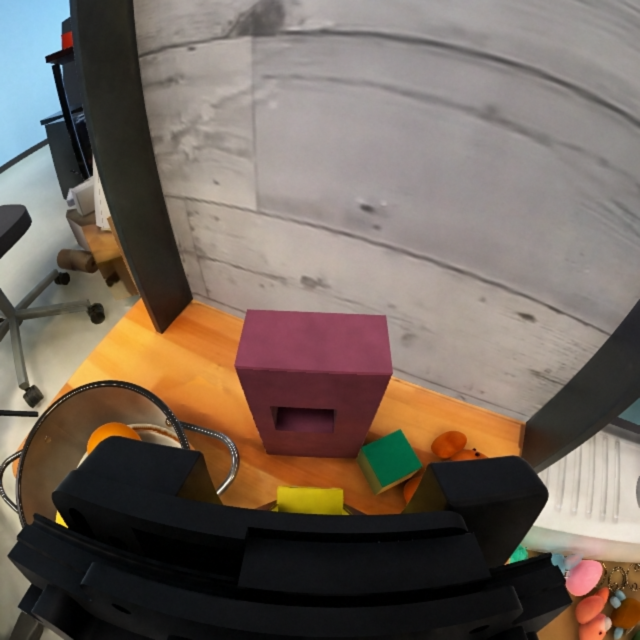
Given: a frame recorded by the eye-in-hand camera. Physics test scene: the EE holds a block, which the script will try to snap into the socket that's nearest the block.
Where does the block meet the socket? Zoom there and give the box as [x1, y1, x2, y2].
[230, 350, 400, 520]
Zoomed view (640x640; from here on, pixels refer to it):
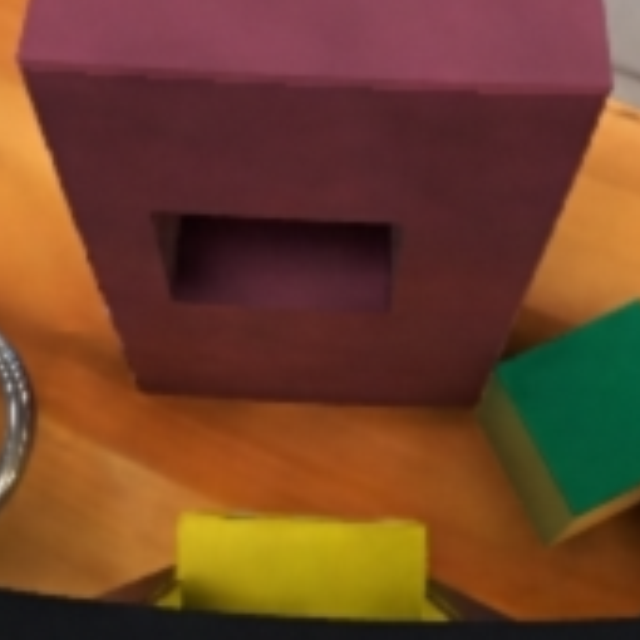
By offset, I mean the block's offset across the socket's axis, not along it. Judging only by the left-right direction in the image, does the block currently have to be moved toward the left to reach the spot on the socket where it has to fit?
Yes
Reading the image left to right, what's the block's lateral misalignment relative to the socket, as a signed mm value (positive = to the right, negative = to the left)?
+5.5 mm
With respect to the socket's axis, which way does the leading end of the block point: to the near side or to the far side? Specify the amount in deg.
Near side, 13°
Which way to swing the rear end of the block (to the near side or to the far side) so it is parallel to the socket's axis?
Near side
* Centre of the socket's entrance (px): [278, 267]
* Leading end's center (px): [307, 517]
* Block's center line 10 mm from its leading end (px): [303, 591]
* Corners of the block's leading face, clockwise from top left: [178, 512], [205, 508], [415, 518], [429, 524]
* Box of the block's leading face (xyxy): [178, 508, 429, 524]
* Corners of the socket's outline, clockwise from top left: [149, 210], [405, 223], [389, 313], [172, 302]
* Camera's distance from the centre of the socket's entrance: 17.3 cm
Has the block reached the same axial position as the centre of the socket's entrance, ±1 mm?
No
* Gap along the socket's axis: 34.7 mm
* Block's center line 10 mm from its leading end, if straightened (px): [303, 591]
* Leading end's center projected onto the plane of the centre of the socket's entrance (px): [318, 276]
